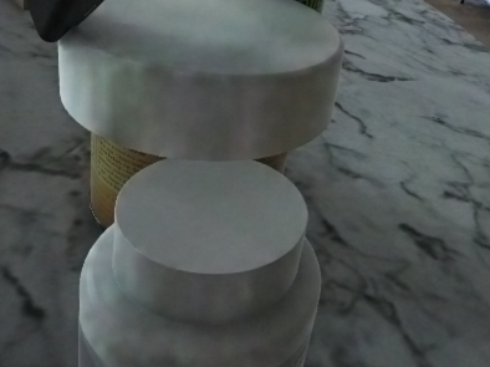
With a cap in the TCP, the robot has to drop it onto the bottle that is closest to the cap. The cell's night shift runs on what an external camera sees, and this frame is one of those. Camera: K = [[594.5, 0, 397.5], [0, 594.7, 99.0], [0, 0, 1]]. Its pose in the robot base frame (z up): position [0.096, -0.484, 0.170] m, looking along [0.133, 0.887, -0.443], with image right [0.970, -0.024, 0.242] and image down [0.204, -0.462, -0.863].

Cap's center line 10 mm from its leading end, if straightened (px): [211, 43]

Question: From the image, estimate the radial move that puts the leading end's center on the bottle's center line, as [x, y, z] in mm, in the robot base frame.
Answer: [3.5, 7.7, 0.0]

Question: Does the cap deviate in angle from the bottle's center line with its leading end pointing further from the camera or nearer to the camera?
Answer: Nearer

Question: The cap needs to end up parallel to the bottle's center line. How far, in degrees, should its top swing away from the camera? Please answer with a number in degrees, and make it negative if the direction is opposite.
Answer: -2

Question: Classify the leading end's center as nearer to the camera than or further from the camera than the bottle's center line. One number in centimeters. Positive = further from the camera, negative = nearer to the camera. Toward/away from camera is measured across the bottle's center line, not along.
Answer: -0.70

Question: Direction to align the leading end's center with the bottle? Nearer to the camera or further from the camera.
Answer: Further
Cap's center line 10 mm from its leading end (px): [211, 43]
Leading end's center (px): [205, 93]
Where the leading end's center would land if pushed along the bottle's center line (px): [190, 225]

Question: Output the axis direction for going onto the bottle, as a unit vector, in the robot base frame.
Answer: [0.00, 0.00, -1.00]

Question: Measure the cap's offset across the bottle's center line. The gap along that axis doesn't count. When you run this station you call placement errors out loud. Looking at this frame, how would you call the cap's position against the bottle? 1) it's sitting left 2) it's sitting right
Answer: 1

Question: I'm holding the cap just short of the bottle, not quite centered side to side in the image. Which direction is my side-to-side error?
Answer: Leftward.
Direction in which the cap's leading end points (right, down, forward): [-0.23, 0.88, 0.42]

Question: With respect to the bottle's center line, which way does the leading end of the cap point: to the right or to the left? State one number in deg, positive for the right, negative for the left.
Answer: 0
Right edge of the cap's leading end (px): [331, 107]

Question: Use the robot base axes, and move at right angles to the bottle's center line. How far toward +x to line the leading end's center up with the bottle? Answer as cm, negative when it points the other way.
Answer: 0.35
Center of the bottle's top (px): [216, 205]
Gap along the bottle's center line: 3.13 cm
